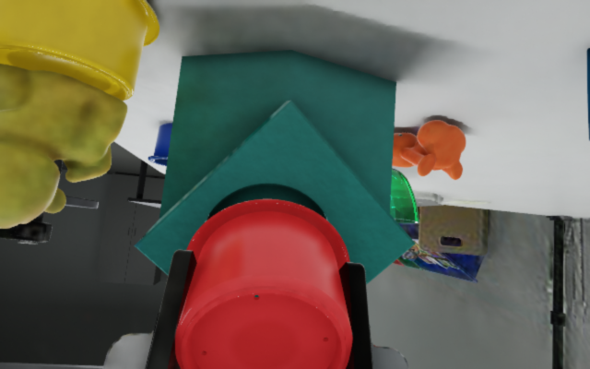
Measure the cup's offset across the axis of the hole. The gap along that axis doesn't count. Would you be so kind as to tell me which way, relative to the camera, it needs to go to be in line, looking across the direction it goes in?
Away from the camera
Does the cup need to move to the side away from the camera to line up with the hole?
Yes
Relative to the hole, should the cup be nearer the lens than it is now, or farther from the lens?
Farther
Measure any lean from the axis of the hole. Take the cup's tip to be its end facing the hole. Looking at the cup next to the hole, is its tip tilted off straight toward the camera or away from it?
Its tip is tilted off toward the camera.
